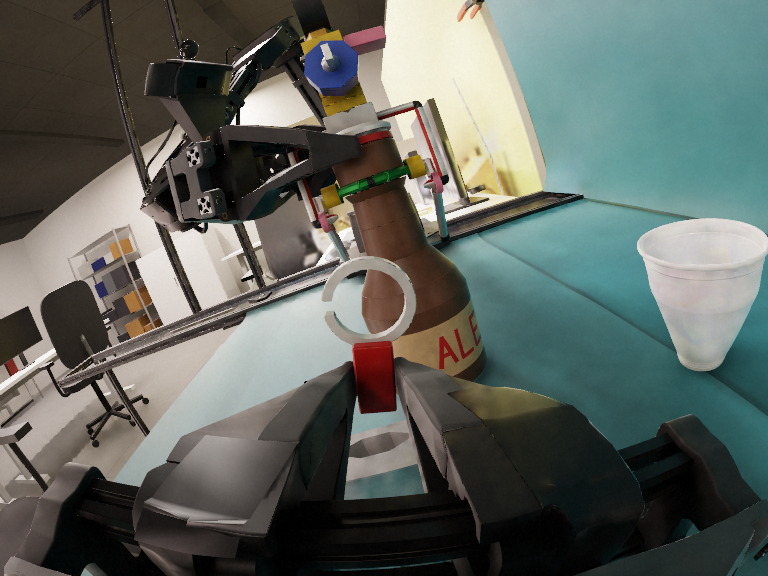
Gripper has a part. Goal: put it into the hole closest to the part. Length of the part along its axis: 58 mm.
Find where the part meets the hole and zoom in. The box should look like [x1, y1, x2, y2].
[180, 230, 480, 530]
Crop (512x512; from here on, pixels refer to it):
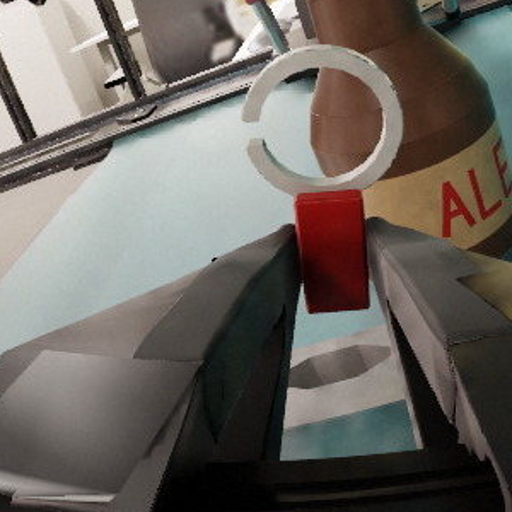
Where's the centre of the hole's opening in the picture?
[332, 366]
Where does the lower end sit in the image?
[338, 300]
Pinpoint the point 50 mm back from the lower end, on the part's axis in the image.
[318, 86]
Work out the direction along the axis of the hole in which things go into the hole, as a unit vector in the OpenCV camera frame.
[0.33, 0.90, 0.27]
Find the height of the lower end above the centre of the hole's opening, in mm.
18.6 mm
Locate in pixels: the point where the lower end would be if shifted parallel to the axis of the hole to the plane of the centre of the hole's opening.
[364, 358]
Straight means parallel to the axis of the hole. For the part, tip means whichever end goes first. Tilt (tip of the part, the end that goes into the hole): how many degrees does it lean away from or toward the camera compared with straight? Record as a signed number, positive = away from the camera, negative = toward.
6°
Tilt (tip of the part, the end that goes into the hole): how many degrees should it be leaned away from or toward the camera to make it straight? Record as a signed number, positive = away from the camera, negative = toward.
-6°
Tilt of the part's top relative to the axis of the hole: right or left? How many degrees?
right, 14 degrees
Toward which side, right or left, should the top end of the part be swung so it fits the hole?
left
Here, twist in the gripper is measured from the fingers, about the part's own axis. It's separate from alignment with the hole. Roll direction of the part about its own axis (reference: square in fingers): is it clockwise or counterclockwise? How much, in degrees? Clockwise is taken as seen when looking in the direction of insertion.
0 degrees
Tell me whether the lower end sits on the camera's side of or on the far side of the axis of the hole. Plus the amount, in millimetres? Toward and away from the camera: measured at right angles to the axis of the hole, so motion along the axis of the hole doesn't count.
camera's side, 2.2 mm
